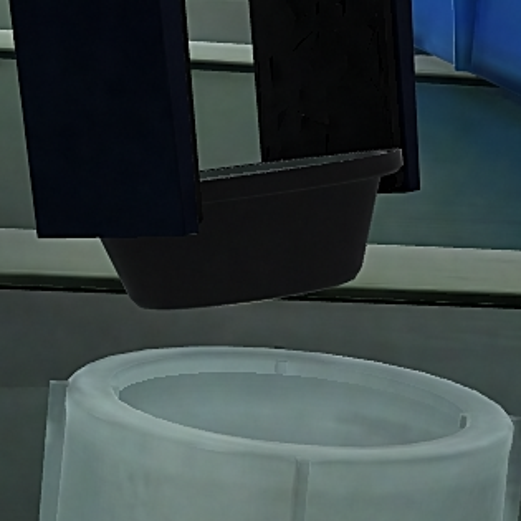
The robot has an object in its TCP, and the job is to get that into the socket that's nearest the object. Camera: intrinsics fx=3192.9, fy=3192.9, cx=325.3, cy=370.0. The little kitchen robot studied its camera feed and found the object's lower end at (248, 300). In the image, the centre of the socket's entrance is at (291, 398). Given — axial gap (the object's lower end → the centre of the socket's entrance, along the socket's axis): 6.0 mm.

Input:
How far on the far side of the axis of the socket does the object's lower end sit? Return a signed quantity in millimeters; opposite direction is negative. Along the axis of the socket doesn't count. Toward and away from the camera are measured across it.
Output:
+35.2

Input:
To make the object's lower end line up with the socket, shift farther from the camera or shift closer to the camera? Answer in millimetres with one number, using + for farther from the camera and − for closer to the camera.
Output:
-35.2

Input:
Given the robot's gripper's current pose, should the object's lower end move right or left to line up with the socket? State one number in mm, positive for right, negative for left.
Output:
+7.5

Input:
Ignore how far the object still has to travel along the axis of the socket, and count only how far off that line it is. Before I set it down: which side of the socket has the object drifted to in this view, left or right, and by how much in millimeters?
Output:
Left, 7.5 millimeters

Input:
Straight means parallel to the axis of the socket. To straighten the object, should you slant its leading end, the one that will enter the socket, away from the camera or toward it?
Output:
away

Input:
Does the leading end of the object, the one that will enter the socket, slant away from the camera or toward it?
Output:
toward

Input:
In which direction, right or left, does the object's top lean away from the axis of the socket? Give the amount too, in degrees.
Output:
left, 13°

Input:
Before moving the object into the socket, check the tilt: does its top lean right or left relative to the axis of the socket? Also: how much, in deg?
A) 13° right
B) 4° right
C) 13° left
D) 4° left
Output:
C
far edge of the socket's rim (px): (293, 358)
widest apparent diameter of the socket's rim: 353 px
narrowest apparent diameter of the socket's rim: 83 px
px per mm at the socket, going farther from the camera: 1.7
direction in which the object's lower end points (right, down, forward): [0.13, 0.99, 0.10]
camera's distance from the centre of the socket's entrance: 44.7 cm
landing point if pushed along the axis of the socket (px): (244, 339)
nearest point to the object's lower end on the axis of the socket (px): (295, 356)
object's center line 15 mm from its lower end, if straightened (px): (257, 201)
